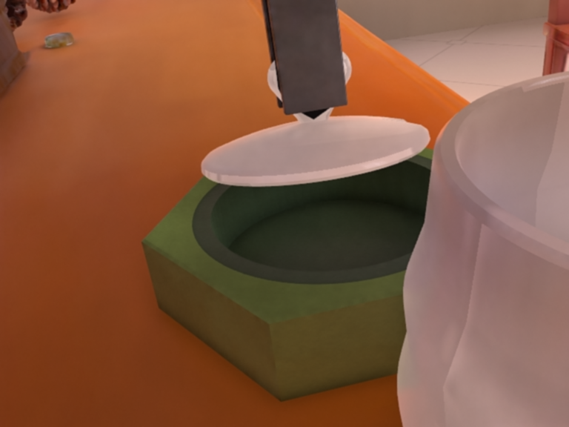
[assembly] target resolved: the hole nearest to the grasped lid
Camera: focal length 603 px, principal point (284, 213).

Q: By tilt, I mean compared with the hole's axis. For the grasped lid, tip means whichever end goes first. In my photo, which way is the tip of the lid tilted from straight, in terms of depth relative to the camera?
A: Toward the camera
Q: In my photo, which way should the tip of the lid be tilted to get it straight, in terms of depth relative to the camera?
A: Away from the camera
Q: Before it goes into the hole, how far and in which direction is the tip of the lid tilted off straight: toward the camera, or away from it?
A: 11.4° toward the camera
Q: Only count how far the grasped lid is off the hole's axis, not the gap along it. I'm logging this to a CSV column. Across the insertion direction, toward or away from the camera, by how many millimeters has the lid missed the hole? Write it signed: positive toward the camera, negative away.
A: -17.5
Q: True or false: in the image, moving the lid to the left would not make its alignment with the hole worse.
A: False
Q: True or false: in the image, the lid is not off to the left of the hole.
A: False
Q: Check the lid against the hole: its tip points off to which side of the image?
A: Right
